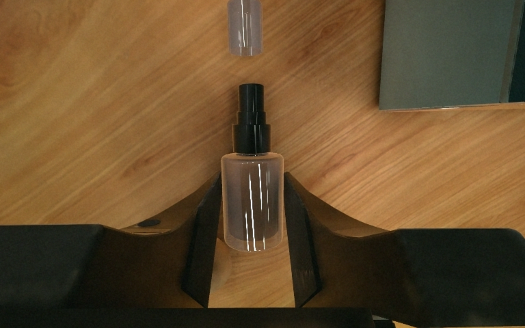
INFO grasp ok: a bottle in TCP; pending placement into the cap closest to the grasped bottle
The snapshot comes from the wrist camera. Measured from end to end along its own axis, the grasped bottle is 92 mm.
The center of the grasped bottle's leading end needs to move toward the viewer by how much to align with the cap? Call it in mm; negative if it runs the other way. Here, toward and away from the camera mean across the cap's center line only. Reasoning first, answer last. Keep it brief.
Leading end at (251, 85), cap at (246, 51)
Gap along the axis ≈ 18.2 mm
Pushed straight in, it lands at (250, 50)
Its miss has a component of 1.3 px toward the viewer
Scale that way ≈ 0.5 px/mm
Offset = 1.3 / 0.5 = 2.6 mm
Final answer: -2.6

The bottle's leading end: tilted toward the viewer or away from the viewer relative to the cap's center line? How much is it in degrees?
Away, 1°

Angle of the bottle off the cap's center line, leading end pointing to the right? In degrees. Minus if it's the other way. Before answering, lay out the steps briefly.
Leading end at (251, 85)
50 mm back along its center line: (252, 172)
If it were straight, that would be at (253, 171)
The difference has a component of 0.9 px to the left
At about 1.66 px/mm, that's 0.9 / 1.66 = 0.5 mm
Its back end leans asin(0.5 / 50) = 1° that way, so its leading end points to the right
Final answer: 1
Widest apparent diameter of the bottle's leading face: 26 px
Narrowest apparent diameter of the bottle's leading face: 4 px
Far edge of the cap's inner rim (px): (246, 55)
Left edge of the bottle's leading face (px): (238, 85)
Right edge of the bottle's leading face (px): (264, 85)
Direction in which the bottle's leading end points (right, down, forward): [-0.01, -0.99, -0.17]
